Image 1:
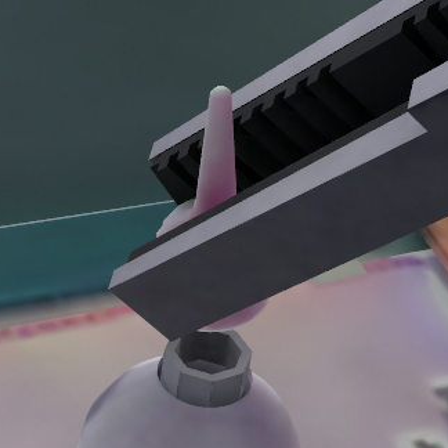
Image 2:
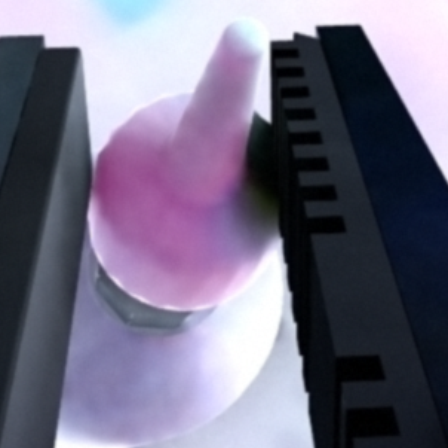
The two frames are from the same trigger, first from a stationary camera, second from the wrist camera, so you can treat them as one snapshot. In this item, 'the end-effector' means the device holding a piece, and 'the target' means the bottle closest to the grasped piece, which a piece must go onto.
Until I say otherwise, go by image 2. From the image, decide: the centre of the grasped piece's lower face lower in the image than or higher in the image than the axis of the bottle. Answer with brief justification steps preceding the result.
Leading end at [181, 222], bottle at [161, 256]
Gap along the axis ≈ 10.1 mm
Pushed straight on, it lands at [168, 247]
Its miss has a component of 9.1 px toward the top of the picture
Scale that way ≈ 10.22 px/mm
Offset = 9.1 / 10.22 = 0.9 mm
Final answer: higher

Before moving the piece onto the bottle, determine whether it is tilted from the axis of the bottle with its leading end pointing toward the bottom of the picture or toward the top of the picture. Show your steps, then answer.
Leading end at [181, 222]
30 mm back along its center line: [227, 68]
If it were straight, that would be at [238, 109]
The difference has a component of 40.5 px toward the top of the picture
At about 14.97 px/mm, that's 40.5 / 14.97 = 2.7 mm
Its upper end leans asin(2.7 / 30) = 5° that way, so its leading end points toward the bottom of the picture
Final answer: down

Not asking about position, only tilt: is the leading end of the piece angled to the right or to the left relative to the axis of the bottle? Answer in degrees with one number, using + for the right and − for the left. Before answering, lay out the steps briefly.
Leading end at [181, 222]
30 mm back along its center line: [227, 68]
If it were straight, that would be at [238, 109]
The difference has a component of 10.3 px to the left
At about 15.54 px/mm, that's 10.3 / 15.54 = 0.7 mm
Its upper end leans asin(0.7 / 30) = 1° that way, so its leading end points to the right
Final answer: 1
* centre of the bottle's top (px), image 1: [208, 351]
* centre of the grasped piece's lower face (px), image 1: [211, 294]
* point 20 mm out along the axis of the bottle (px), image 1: [225, 245]
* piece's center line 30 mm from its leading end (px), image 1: [218, 123]
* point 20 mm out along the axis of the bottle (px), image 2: [187, 203]
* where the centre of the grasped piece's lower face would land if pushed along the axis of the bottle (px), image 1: [203, 346]
